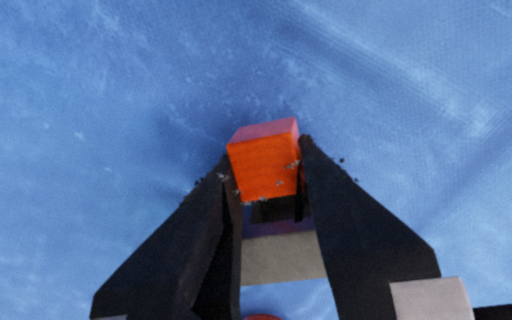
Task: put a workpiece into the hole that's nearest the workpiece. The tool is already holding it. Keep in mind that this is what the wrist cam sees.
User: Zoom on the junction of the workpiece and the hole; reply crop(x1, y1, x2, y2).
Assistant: crop(200, 80, 420, 300)
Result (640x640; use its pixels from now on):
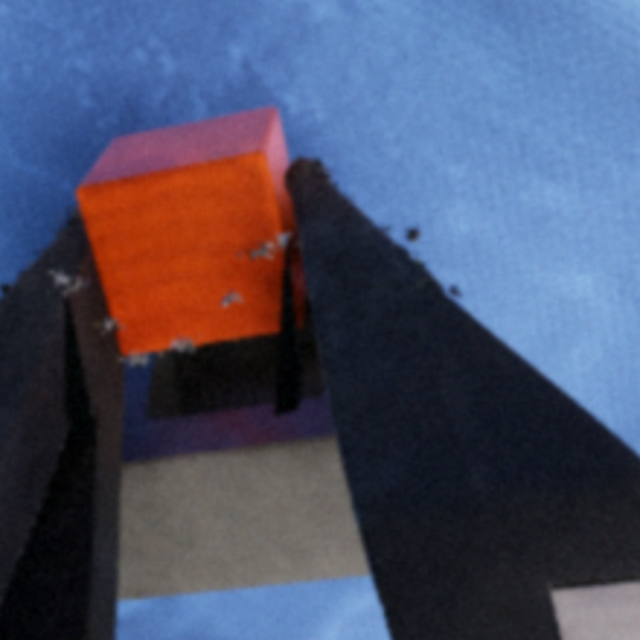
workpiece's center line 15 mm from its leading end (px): (197, 209)
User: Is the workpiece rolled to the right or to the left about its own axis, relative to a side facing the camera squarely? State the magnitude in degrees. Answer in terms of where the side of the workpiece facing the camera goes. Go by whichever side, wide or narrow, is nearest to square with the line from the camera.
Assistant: 12 deg left
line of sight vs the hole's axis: 53 deg
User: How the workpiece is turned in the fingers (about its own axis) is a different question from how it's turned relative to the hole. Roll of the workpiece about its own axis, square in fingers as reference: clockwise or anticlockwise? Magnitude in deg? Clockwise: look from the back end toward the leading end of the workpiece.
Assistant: 3 deg clockwise
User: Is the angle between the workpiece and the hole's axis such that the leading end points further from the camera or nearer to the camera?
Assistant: nearer
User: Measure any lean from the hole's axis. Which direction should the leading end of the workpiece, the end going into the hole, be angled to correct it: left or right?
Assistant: right
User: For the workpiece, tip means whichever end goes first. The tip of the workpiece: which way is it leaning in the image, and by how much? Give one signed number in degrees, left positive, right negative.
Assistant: 2°
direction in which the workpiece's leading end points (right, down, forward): [0.24, 0.92, 0.30]
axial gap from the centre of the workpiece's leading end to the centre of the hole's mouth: 13.7 mm
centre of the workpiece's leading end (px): (221, 306)
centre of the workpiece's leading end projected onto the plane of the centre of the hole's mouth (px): (242, 379)
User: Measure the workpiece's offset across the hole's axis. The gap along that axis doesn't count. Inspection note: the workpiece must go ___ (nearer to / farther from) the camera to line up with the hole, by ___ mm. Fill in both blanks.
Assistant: Farther from, 7.0 mm
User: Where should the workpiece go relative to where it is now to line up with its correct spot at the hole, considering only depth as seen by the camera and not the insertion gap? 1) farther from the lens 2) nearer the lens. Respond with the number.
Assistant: 1
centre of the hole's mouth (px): (236, 351)
